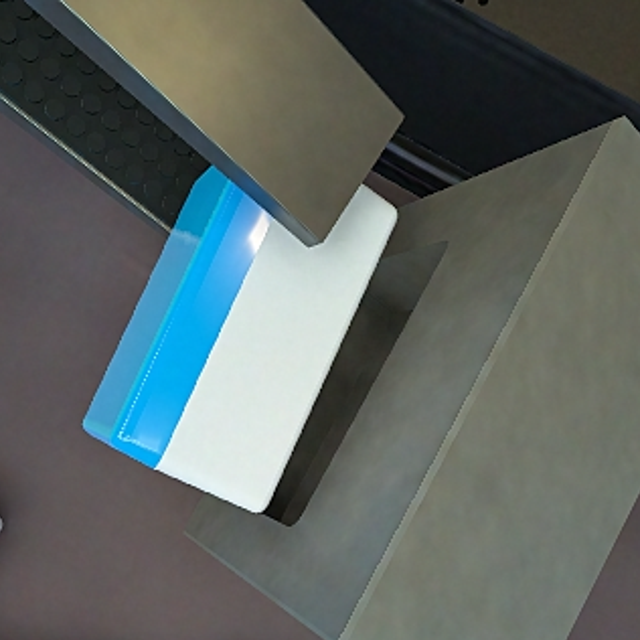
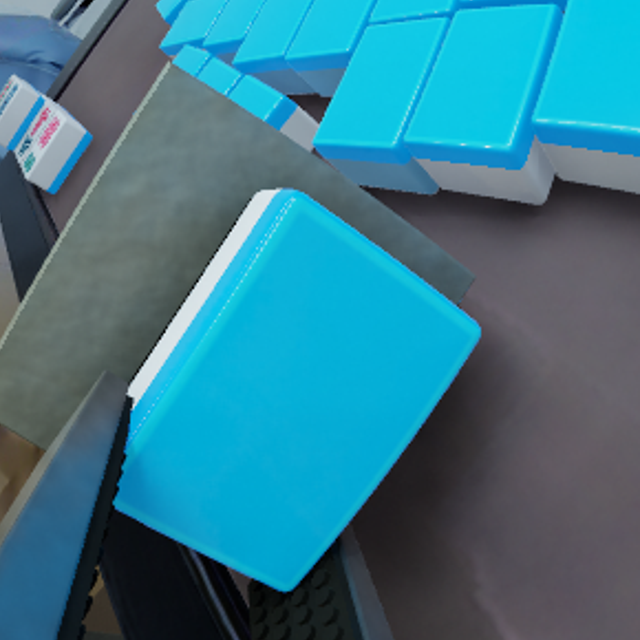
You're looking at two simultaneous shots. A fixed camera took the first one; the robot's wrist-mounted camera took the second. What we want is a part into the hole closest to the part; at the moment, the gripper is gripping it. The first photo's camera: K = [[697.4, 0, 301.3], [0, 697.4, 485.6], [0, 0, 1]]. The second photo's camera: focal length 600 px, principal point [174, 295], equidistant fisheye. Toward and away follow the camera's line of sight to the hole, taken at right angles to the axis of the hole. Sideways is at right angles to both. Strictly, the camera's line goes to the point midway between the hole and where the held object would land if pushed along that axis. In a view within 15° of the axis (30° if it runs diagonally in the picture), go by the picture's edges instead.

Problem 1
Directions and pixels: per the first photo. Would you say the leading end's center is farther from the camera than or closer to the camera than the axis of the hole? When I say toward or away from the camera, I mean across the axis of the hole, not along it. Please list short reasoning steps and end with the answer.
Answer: The first photo: leading end at [288, 363], hole at [321, 380]
The second photo: leading end at [264, 368], hole at [262, 363]
Let g be the gap along the axis, d the offset away from the first photo's camera, and s the offset downward in the first photo
s ≈ 0.9 mm
In the first photo it looks 6.2 mm out along the axis: 0.93 g + 0.38 d = 6.2
In the second photo it looks 0.9 mm out along the axis: 0.35 g + 0.86 d - 0.38 s = 0.9
Solving: g = 7.3 mm, d = -1.5 mm
=> Closer

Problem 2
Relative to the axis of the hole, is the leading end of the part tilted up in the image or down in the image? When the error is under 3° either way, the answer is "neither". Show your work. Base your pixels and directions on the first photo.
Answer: Leading end at [288, 363]
20 mm back along its center line: [186, 306]
If it were straight, that would be at [192, 296]
The difference has a component of 11.3 px down in the image
At about 6.25 px/mm, that's 11.3 / 6.25 = 1.8 mm
Its back end leans asin(1.8 / 20) = 5° that way, so its leading end points up in the image
=> Up

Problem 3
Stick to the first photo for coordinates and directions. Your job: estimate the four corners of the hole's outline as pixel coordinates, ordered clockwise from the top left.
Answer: [341, 270], [453, 237], [294, 529], [217, 492]

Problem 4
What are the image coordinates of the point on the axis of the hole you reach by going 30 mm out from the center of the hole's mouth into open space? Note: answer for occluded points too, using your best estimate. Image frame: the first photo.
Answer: [179, 281]

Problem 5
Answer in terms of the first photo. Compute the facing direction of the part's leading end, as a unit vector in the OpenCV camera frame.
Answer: [0.82, 0.39, 0.42]

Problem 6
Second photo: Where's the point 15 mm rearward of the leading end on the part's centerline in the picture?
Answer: [282, 395]

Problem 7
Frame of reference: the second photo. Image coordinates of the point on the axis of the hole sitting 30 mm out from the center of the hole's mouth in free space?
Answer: [284, 433]

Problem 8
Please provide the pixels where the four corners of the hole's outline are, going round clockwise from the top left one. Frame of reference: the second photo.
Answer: [257, 188], [419, 301], [262, 509], [104, 420]

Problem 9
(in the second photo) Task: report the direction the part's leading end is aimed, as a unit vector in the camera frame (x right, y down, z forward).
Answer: [-0.03, -0.16, 0.99]

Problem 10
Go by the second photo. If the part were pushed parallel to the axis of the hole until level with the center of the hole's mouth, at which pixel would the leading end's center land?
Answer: [260, 354]

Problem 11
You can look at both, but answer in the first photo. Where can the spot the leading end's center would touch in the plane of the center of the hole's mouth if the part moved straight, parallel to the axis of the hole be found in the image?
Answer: [321, 386]

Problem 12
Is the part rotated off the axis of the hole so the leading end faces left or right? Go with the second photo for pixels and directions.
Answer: Left
